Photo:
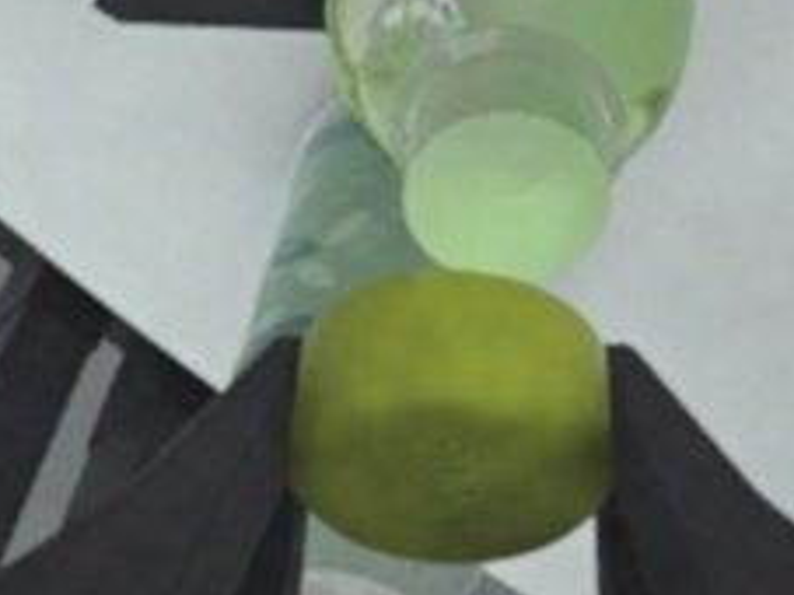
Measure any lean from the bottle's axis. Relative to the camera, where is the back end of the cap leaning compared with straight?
Away from the camera
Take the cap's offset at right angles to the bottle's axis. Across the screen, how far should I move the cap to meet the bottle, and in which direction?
5.2 mm to the right
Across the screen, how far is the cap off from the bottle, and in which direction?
5.2 mm to the left
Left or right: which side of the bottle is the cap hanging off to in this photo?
left
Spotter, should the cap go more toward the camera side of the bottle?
No
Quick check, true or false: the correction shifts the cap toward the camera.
False
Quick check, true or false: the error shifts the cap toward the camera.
True
